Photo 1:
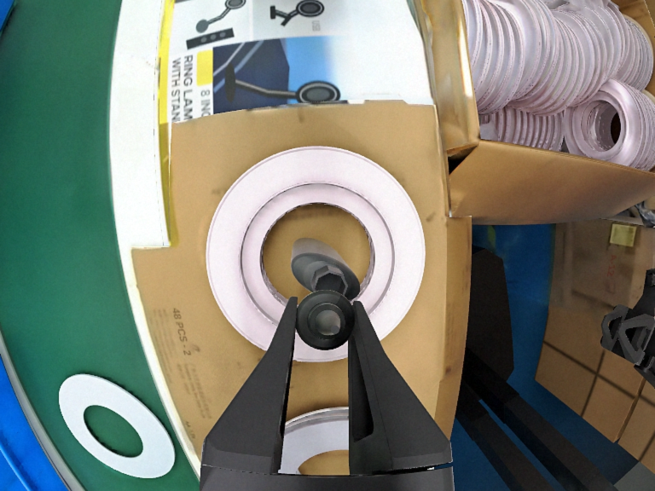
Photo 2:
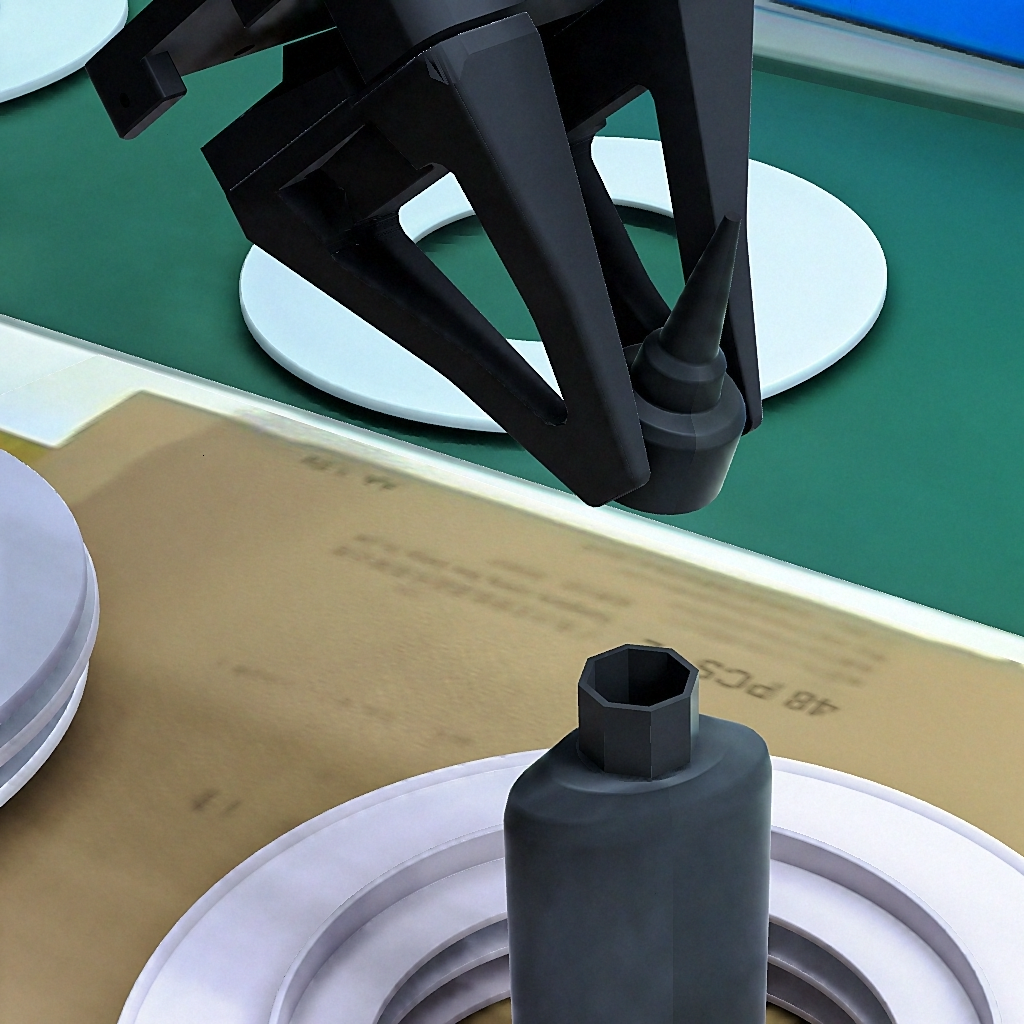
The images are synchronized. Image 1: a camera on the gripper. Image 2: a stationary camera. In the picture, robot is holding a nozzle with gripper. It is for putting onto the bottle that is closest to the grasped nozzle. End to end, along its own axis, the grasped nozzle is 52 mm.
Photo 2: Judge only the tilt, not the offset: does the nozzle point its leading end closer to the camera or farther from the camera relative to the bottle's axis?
Farther
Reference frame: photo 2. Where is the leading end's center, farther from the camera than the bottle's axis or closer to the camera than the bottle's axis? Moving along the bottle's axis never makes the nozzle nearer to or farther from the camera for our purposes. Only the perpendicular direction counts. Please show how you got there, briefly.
Photo 2: leading end at [647, 462], bottle at [638, 677]
Photo 1: leading end at [323, 318], bottle at [330, 287]
Let g be the gap along the axis, d the offset away from photo 2's camera, and s the offset to the right in photo 2
s ≈ 1.7 mm
In photo 2 it looks 35.7 mm out along the axis: 0.83 g + 0.56 d = 35.7
In photo 1 it looks -8.3 mm across the axis (right is positive): -0.96 d - 0.29 s = -8.3
Solving: g = 37.5 mm, d = 8.1 mm
Answer: Farther
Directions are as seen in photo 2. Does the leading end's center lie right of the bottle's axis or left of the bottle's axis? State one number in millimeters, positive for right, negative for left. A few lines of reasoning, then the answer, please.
Leading end at [647, 462], bottle at [638, 677]
Gap along the axis ≈ 37.5 mm
Pushed straight on, it lands at [648, 650]
Its miss has a component of 9.8 px right
Scale that way ≈ 5.81 px/mm
Offset = 9.8 / 5.81 = 1.7 mm
Answer: +1.7
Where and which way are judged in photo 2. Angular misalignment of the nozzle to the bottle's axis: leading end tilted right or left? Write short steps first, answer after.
Leading end at [647, 462]
50 mm back along its center line: [729, 226]
If it were straight, that would be at [645, 188]
The difference has a component of 82.8 px right
At about 6.38 px/mm, that's 82.8 / 6.38 = 13.0 mm
Its back end leans asin(13.0 / 50) = 15° that way, so its leading end points left
Answer: Left
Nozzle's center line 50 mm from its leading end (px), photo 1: [334, 329]
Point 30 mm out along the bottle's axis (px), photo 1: [337, 304]
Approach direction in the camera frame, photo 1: [-0.10, -0.15, 0.98]
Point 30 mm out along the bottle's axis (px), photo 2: [637, 526]
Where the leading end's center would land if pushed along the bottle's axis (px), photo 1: [317, 293]
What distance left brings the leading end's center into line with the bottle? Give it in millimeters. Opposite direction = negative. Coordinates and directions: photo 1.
-8.2
